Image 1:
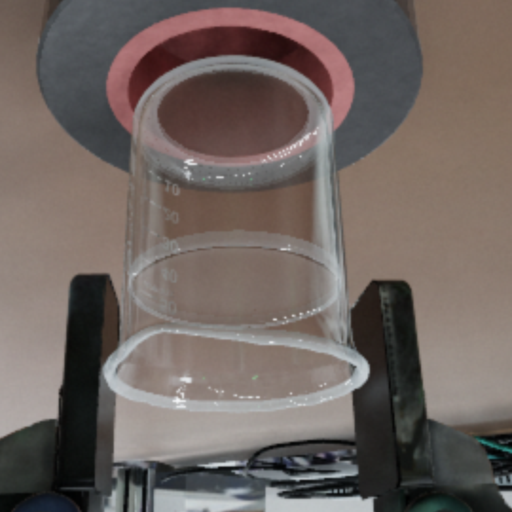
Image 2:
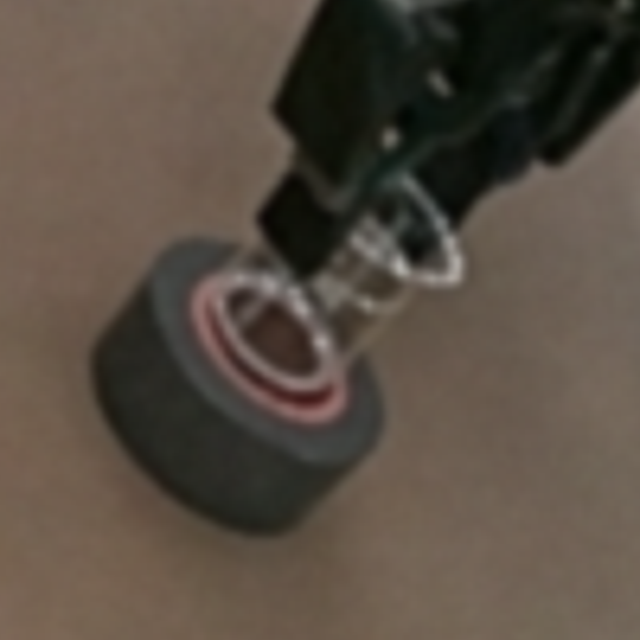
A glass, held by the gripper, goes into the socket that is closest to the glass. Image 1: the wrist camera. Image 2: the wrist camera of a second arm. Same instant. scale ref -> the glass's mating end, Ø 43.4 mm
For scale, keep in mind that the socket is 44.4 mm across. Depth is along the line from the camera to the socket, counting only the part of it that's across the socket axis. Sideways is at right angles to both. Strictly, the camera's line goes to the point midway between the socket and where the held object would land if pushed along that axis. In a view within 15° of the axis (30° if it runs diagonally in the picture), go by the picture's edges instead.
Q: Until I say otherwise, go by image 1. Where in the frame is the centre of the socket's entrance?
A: (230, 100)

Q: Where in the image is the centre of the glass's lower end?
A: (233, 115)

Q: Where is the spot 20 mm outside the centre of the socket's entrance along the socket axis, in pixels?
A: (231, 179)

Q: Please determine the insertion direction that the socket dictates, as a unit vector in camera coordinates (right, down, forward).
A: [-0.01, -0.93, 0.38]

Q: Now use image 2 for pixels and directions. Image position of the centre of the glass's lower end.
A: (270, 335)

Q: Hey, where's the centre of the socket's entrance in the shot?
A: (271, 345)

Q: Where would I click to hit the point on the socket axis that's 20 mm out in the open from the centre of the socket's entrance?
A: (306, 303)

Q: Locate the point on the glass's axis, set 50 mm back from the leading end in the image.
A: (362, 229)

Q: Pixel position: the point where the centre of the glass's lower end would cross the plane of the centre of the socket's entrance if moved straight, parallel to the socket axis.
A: (266, 340)

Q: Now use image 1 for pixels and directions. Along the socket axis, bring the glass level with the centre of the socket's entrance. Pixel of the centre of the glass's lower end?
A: (233, 106)

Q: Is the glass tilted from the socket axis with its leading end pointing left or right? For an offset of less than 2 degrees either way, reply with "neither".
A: neither

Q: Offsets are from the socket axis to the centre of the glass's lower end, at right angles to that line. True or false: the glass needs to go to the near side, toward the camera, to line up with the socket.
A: True

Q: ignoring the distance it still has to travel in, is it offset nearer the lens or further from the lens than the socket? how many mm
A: further from the lens, 2.0 mm
